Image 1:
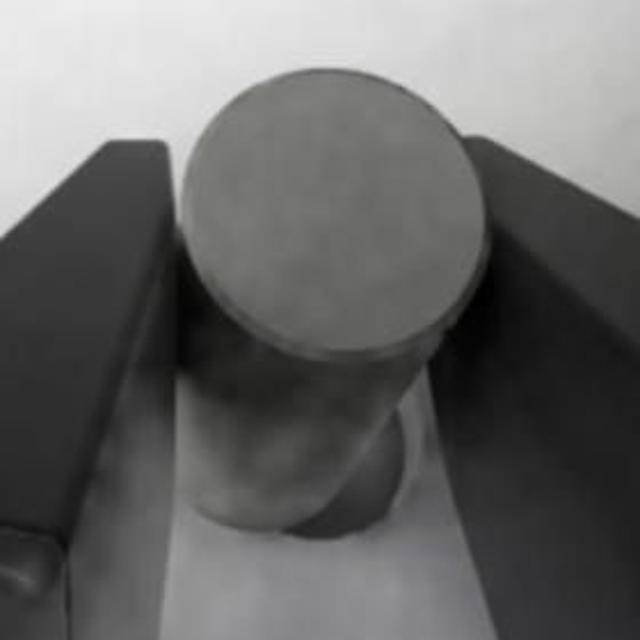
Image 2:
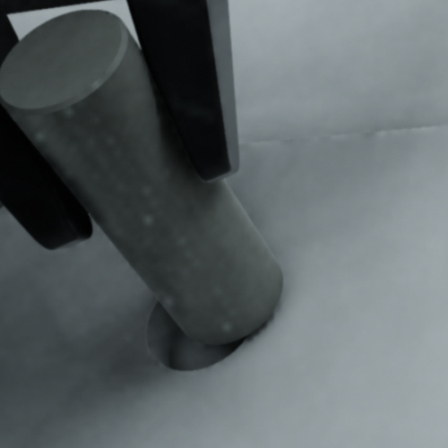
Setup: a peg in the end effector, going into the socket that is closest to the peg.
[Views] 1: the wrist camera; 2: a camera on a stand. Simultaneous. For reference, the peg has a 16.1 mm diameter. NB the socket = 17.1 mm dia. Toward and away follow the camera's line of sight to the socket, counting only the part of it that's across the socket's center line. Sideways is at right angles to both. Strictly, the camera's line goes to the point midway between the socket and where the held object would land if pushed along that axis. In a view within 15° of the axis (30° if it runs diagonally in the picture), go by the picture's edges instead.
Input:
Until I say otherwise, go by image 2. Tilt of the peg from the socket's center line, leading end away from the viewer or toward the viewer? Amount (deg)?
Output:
Away, 1°

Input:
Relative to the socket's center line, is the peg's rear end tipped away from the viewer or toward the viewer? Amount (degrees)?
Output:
Toward, 1°

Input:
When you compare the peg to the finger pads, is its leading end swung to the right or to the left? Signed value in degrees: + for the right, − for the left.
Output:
2

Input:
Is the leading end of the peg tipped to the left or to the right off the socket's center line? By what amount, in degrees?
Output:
Left, 1°

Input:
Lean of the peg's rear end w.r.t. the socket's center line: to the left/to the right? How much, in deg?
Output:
Right, 1°

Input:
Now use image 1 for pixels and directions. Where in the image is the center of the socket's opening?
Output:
x=312, y=424

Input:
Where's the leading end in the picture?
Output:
x=252, y=425

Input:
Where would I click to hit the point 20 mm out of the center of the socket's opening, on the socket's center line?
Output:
x=353, y=360

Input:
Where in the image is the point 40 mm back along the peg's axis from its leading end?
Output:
x=315, y=263

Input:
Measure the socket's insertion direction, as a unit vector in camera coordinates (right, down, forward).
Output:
[-0.02, 0.45, 0.89]

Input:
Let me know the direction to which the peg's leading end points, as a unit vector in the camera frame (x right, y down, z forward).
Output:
[0.00, 0.46, 0.89]

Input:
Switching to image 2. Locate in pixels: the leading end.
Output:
x=230, y=295

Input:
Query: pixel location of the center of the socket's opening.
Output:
x=202, y=315

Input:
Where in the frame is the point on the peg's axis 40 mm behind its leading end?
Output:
x=99, y=112

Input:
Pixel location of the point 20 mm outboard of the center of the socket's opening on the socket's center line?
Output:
x=137, y=233

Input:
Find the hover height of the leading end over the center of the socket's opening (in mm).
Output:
0.8 mm

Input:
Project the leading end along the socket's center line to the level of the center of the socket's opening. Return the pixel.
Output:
x=233, y=299

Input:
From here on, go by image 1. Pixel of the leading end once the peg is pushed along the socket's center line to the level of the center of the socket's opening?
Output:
x=251, y=427

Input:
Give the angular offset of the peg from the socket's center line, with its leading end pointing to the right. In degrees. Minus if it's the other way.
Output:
1
